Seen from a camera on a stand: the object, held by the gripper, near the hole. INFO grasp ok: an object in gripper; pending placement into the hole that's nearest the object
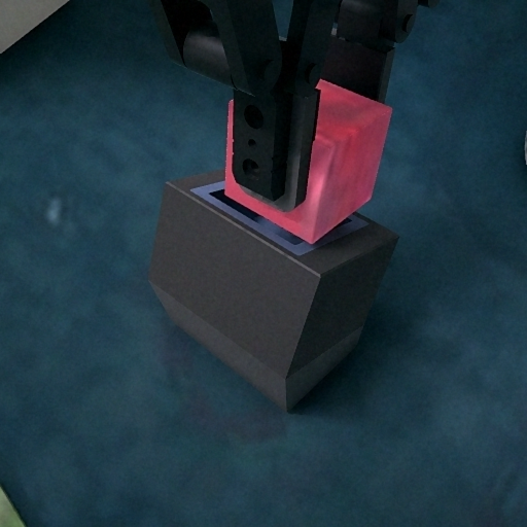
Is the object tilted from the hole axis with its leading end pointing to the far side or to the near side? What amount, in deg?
Far side, 12.7°
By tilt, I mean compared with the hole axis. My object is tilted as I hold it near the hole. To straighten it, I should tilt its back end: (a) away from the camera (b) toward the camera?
a
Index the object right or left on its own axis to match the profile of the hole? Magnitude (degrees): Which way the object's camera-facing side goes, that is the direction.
Left, 1.0°
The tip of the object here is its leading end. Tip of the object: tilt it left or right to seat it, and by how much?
Left by 7.2°
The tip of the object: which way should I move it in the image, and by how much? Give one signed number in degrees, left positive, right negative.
7.2°
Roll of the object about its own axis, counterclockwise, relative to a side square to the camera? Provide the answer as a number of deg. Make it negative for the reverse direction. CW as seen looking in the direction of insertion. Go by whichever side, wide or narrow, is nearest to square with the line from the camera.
-32.4
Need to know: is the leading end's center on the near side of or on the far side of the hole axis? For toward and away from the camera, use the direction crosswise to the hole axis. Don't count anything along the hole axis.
Near side
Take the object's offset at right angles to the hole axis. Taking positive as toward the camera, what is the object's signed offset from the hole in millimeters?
+2 mm
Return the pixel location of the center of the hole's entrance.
[282, 207]
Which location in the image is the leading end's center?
[298, 197]
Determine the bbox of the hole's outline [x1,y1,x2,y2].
[207, 176, 353, 245]
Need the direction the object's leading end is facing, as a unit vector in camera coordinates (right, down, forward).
[-0.08, 0.74, 0.66]
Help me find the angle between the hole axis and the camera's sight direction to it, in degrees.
66.0°
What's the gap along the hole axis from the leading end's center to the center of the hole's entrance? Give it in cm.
0.6 cm
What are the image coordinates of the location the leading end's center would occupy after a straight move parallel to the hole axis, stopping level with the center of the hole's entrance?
[293, 213]
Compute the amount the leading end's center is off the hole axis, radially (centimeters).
0.5 cm
